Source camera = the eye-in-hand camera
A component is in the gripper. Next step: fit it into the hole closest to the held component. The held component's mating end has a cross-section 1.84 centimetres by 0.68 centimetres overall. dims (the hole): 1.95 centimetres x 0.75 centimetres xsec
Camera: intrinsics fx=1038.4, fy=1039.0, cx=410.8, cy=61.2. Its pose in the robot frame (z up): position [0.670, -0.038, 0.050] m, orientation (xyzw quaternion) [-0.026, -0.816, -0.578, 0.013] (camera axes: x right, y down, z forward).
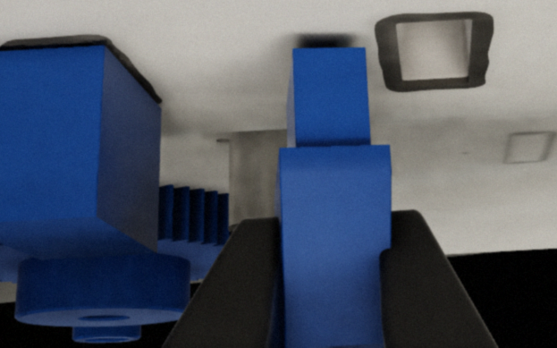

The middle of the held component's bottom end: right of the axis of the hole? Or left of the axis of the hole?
Left
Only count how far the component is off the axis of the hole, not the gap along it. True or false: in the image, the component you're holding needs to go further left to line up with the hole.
False
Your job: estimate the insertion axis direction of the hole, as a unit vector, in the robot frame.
[0.00, 0.00, -1.00]
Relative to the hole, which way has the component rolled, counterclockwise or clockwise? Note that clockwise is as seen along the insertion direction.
Clockwise
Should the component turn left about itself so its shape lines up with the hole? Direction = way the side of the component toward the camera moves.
Yes
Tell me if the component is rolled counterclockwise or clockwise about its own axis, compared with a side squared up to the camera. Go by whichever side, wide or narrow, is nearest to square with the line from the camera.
Clockwise
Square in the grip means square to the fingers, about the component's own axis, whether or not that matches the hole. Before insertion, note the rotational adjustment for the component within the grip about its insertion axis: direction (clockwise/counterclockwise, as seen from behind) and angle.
Counterclockwise, 9°
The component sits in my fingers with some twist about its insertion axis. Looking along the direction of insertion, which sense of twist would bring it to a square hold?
Counterclockwise
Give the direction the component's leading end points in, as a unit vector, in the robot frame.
[0.02, -0.01, -1.00]
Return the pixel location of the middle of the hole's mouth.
(435, 55)
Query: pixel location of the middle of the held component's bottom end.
(322, 79)
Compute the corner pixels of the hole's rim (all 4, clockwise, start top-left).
(394, 23), (474, 18), (469, 83), (401, 87)
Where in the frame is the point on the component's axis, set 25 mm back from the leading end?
(333, 333)
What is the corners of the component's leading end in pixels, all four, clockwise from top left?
(292, 48), (365, 47), (348, 105), (286, 106)
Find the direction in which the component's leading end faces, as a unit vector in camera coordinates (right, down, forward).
[-0.07, -0.94, 0.32]
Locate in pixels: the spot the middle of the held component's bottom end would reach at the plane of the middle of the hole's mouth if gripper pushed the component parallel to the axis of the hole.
(322, 59)
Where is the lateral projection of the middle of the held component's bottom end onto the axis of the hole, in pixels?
(436, 75)
